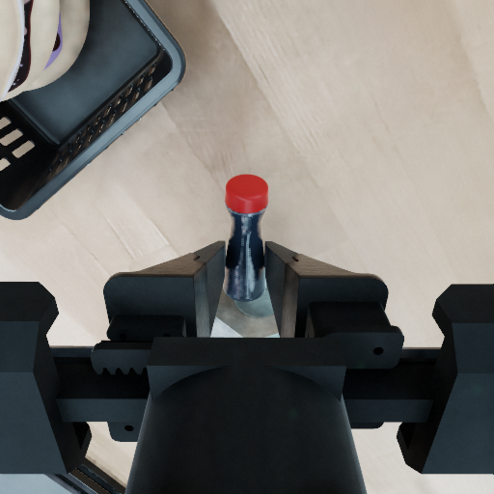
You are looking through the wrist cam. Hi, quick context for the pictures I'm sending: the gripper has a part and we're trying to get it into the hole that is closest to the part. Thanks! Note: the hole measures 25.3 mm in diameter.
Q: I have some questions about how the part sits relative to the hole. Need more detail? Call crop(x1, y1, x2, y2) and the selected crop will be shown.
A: crop(120, 130, 350, 360)
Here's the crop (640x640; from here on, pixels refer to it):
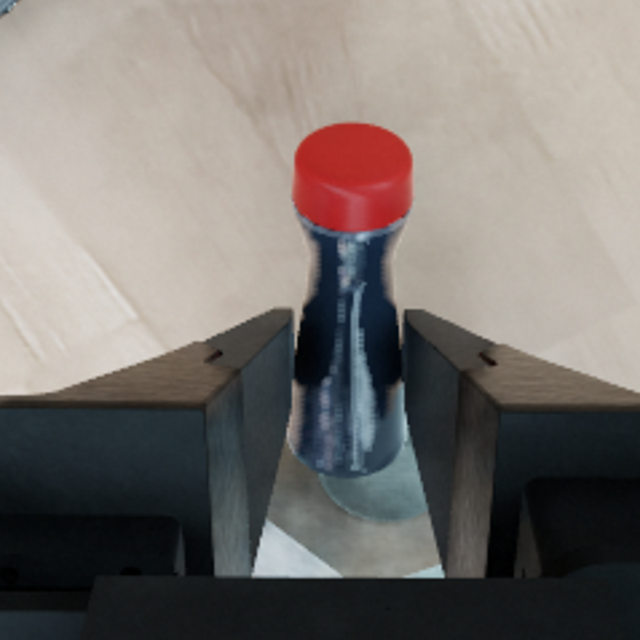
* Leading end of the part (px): (346, 433)
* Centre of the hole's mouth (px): (385, 464)
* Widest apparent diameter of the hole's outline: 135 px
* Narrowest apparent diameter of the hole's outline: 110 px
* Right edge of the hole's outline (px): (452, 465)
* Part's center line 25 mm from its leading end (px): (348, 336)
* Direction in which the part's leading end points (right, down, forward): [-0.02, 0.72, 0.69]
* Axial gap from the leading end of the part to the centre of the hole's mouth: 6 mm
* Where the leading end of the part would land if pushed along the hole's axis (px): (346, 452)
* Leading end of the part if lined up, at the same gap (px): (386, 445)

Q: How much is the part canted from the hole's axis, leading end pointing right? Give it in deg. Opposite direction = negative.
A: -1

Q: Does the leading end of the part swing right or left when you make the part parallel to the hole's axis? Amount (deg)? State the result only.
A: 1° right

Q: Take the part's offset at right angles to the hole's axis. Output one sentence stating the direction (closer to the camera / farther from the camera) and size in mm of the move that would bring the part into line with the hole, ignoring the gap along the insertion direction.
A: Move it 3 mm closer to the camera.

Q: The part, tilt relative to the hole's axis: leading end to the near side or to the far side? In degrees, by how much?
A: 4° to the near side

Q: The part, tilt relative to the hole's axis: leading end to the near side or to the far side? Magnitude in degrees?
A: 4° to the near side
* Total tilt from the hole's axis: 4°
